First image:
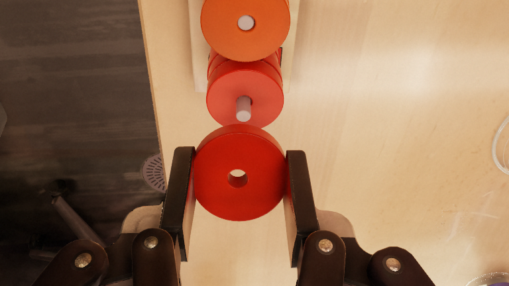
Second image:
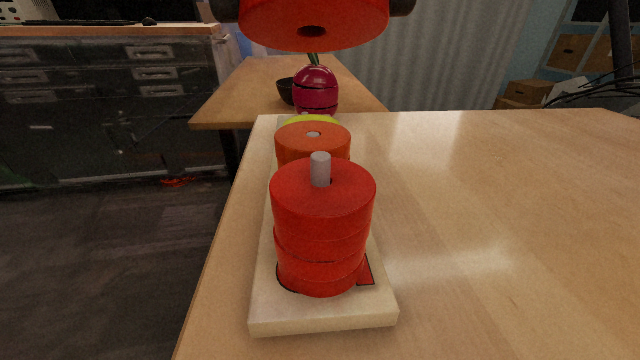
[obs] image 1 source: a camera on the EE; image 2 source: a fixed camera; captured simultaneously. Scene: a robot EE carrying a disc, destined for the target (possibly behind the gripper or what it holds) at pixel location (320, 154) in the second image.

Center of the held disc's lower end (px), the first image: (239, 167)
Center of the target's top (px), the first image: (243, 116)
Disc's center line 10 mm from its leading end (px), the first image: (239, 178)
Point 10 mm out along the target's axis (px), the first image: (243, 130)
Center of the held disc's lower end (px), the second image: (314, 32)
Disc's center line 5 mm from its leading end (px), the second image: (313, 10)
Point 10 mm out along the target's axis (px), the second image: (320, 125)
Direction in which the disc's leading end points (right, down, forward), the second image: [0.03, 0.98, 0.20]
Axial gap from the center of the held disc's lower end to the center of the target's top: 34.4 mm
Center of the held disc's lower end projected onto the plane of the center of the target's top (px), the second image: (314, 152)
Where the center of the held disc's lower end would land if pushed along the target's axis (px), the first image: (239, 113)
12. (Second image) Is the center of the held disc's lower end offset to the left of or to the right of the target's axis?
Left
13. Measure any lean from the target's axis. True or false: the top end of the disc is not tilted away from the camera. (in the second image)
False
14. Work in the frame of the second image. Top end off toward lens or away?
away
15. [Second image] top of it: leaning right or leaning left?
left
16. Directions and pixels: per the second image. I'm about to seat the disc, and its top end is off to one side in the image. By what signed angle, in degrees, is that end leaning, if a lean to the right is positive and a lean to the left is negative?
-2°
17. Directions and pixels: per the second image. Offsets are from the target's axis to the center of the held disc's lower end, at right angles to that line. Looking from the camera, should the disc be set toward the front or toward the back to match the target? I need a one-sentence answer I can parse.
It should be set toward the front.
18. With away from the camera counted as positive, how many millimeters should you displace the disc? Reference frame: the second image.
-1.8 mm
